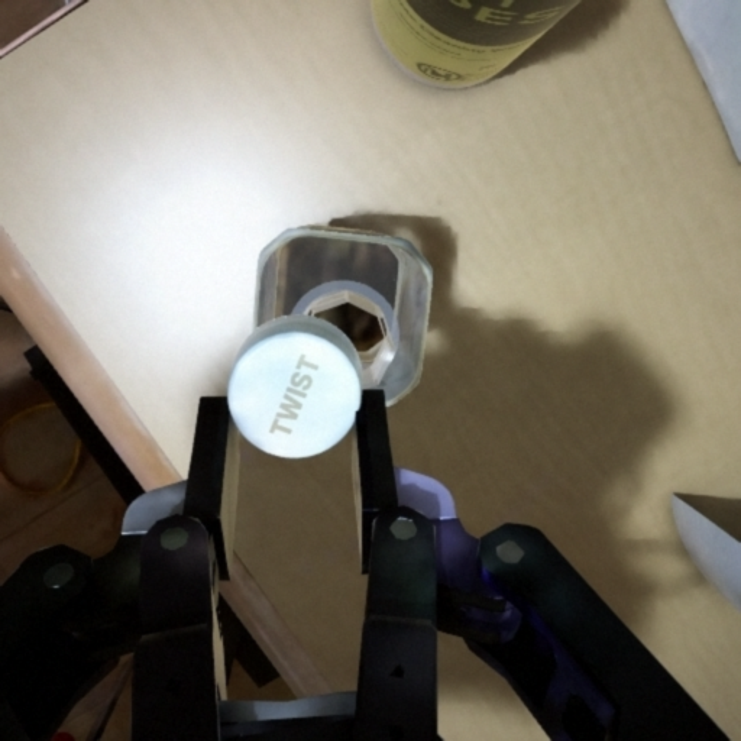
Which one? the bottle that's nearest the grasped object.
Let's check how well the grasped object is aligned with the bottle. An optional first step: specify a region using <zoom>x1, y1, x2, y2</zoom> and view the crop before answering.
<zoom>80, 120, 430, 470</zoom>
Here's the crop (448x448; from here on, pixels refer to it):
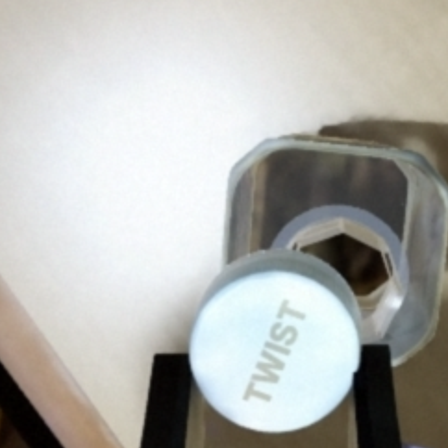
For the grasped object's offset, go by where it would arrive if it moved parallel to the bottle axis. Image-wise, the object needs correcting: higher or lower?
Higher
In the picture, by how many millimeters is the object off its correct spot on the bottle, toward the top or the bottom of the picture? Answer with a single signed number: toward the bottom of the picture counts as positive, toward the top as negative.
+5.7 mm
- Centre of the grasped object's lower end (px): (279, 328)
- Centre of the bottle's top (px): (338, 290)
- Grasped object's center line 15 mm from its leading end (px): (275, 346)
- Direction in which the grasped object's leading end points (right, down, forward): [-0.05, -0.20, 0.98]
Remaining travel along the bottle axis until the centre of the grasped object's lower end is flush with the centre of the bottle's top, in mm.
Can't tell exactly from nearly end-on: roughly 2 to 22 mm. A look from the side would settle it.
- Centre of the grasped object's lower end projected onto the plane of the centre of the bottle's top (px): (281, 318)
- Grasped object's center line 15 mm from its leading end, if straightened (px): (276, 346)
